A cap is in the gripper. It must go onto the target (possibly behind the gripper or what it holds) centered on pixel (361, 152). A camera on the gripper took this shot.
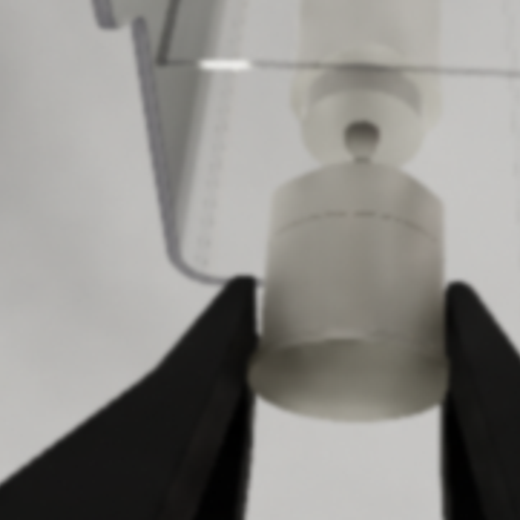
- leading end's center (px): [357, 209]
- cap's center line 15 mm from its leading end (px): [353, 306]
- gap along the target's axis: 19.2 mm
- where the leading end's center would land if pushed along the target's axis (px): [361, 112]
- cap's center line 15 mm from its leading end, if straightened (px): [353, 296]
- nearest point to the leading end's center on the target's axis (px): [357, 249]
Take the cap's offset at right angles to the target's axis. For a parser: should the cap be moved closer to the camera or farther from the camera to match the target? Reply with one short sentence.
It should be moved farther from the camera.
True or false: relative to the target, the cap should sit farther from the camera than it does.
True
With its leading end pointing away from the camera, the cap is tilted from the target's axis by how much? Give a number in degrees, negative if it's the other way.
-10
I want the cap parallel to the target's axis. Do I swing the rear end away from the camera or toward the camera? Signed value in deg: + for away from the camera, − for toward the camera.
-10
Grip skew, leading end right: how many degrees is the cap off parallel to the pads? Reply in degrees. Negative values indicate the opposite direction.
0
